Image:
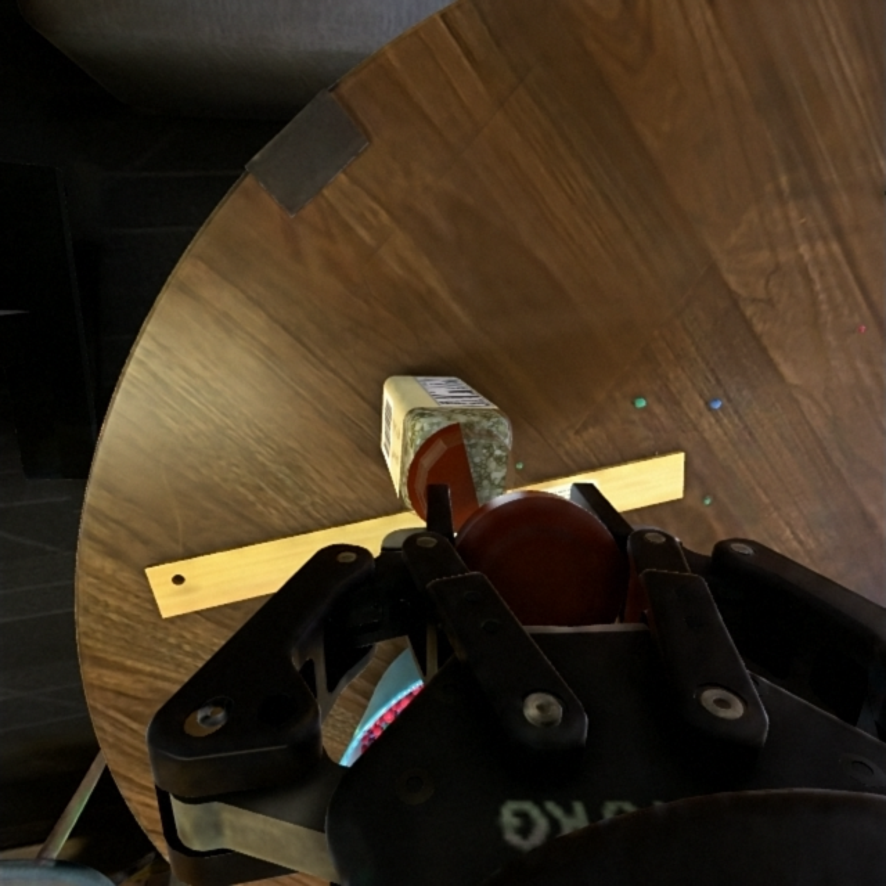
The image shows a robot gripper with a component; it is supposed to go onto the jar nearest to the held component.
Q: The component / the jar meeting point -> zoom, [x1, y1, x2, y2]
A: [350, 340, 700, 690]
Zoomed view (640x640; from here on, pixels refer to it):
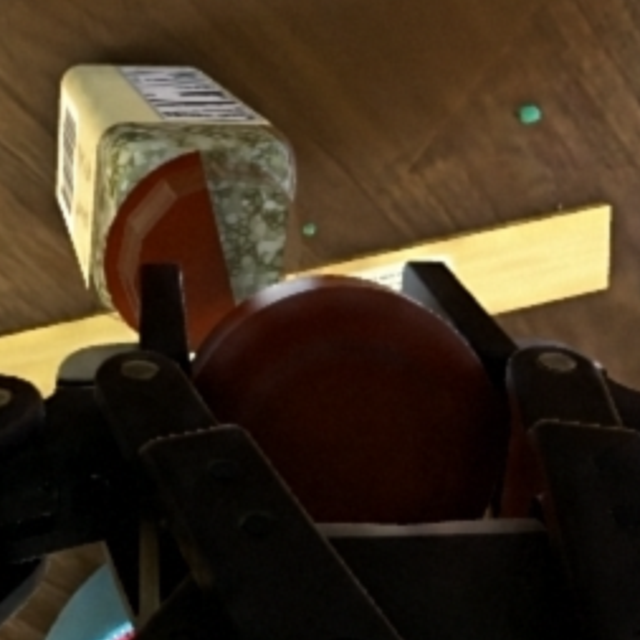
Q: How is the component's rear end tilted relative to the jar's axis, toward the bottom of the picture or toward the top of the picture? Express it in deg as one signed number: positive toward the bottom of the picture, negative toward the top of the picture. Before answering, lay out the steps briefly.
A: Leading end at [325, 423]
10 mm back along its center line: [340, 446]
If it were straight, that would be at [352, 462]
The difference has a component of 16.1 px toward the top of the picture
At about 6.31 px/mm, that's 16.1 / 6.31 = 2.6 mm
Its rear end leans asin(2.6 / 10) = 15° that way, so its leading end points toward the bottom of the picture
So: -15
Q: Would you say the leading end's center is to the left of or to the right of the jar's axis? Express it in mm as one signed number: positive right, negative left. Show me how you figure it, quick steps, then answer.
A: Leading end at [325, 423], jar at [228, 271]
Gap along the axis ≈ 43.4 mm
Pushed straight on, it lands at [239, 302]
Its miss has a component of 12.0 px right
Scale that way ≈ 5.1 px/mm
Offset = 12.0 / 5.1 = 2.4 mm
So: 2.4
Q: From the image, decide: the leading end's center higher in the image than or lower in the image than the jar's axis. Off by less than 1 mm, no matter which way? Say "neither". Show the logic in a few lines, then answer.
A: Leading end at [325, 423], jar at [228, 271]
Gap along the axis ≈ 43.4 mm
Pushed straight on, it lands at [239, 302]
Its miss has a component of 31.7 px toward the bottom of the picture
Scale that way ≈ 4.88 px/mm
Offset = 31.7 / 4.88 = 6.5 mm
So: Lower
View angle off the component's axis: 21°
